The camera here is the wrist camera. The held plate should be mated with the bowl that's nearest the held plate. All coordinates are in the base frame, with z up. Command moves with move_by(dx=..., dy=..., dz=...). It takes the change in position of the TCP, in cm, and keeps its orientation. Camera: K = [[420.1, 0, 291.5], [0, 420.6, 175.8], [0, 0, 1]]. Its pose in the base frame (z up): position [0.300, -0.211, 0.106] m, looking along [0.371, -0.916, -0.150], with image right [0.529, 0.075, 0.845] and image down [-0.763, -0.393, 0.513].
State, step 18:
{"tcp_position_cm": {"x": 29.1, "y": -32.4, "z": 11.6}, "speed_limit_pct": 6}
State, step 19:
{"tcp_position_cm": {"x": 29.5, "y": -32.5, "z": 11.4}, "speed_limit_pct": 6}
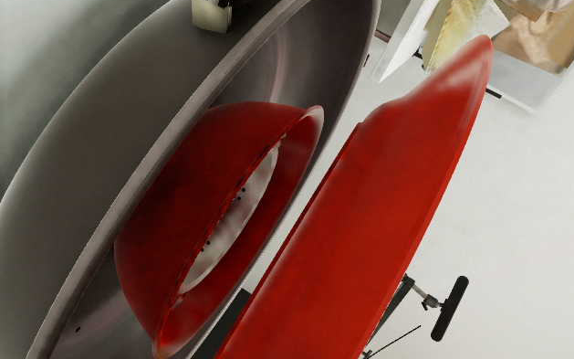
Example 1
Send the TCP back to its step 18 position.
move_by(dx=-0.4, dy=0.1, dz=0.2)
